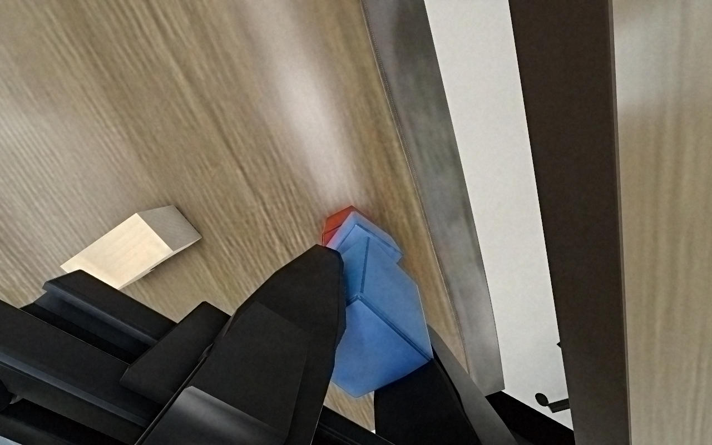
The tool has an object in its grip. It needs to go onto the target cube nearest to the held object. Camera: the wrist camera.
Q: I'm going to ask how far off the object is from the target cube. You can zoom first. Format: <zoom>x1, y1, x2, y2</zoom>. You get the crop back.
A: <zoom>260, 160, 500, 400</zoom>
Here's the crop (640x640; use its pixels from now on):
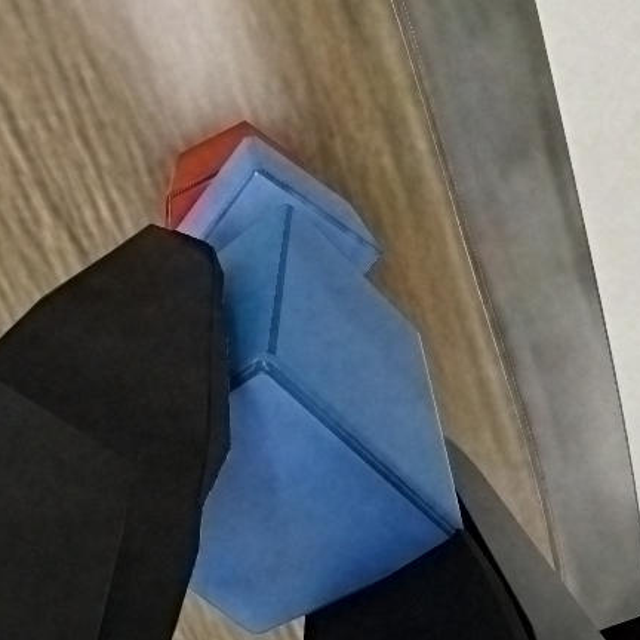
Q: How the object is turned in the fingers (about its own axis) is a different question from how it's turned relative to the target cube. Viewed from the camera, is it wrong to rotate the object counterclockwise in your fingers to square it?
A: No
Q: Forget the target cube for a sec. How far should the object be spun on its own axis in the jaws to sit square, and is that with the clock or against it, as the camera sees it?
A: 8 degrees against the clock
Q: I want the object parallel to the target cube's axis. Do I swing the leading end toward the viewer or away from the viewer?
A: Away
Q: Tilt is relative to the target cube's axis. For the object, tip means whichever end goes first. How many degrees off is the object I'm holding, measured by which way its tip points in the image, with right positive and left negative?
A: 12°
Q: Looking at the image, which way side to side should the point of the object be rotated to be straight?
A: Left
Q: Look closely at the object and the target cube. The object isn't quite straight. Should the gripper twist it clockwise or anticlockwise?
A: anticlockwise
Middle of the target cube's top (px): (270, 277)
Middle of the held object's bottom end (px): (279, 325)
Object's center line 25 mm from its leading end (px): (262, 479)
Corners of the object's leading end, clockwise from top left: (141, 313), (285, 197), (425, 337), (275, 429)
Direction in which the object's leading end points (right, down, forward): [0.11, -0.39, 0.91]
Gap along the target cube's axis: 15 mm
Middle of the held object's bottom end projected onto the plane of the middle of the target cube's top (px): (270, 278)
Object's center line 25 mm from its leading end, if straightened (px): (306, 451)
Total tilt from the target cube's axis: 14°
